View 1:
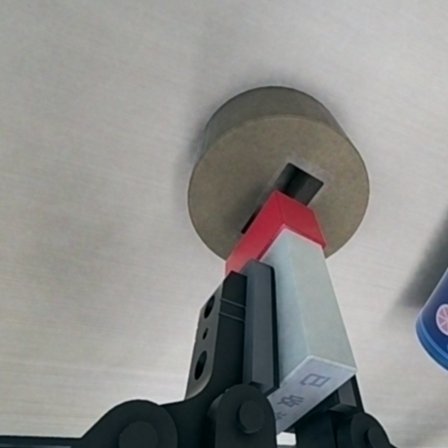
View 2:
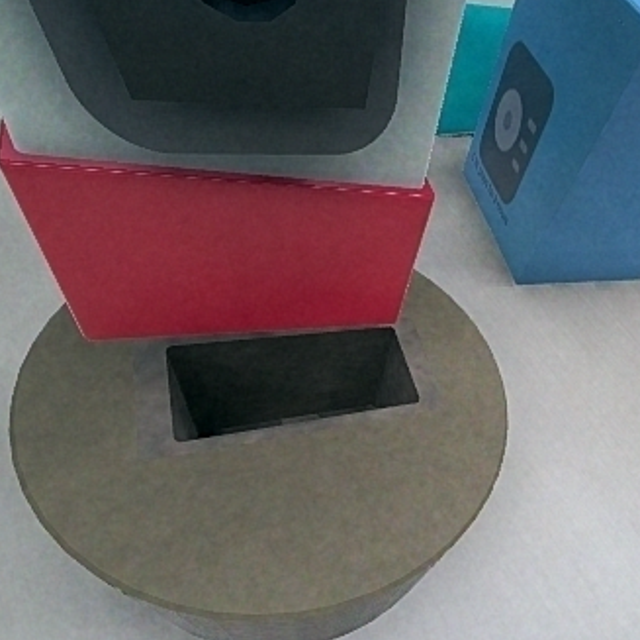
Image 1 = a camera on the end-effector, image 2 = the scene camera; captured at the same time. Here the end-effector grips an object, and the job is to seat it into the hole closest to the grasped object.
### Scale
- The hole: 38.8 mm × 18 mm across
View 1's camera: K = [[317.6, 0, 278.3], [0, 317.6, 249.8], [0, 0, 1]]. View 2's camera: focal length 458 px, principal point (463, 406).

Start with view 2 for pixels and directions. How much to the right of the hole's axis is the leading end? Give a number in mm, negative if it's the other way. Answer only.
-6.0
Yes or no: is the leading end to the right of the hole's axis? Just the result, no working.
No
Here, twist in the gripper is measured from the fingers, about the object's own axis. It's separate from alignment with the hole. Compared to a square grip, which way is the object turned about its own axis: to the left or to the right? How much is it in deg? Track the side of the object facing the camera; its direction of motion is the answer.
0°
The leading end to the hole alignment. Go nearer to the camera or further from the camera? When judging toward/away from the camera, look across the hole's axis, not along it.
Nearer
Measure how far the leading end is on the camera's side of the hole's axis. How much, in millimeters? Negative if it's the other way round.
-3.9
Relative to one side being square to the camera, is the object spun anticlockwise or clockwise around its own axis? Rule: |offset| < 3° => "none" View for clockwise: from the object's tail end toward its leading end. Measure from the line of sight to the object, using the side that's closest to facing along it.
Anticlockwise
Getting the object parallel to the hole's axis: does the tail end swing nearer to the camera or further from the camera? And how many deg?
Nearer, 1°
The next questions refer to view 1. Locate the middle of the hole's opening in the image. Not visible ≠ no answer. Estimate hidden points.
(280, 208)
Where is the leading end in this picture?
(267, 238)
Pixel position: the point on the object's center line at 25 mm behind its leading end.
(273, 282)
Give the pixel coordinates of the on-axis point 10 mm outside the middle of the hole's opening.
(283, 222)
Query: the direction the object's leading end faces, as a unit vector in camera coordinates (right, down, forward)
[-0.11, -0.61, 0.79]
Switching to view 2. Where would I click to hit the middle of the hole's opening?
(300, 375)
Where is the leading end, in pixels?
(253, 285)
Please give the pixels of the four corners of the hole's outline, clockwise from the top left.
(165, 346), (393, 326), (421, 402), (174, 443)
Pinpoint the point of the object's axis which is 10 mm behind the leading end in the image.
(250, 225)
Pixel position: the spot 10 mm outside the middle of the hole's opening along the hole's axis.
(300, 338)
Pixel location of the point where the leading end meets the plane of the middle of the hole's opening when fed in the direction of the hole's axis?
(261, 358)
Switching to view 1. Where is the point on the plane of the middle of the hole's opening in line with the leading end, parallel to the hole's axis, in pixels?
(264, 213)
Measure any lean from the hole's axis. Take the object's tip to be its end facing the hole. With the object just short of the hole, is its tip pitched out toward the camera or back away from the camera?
Back away from the camera
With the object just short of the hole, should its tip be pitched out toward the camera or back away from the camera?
Out toward the camera
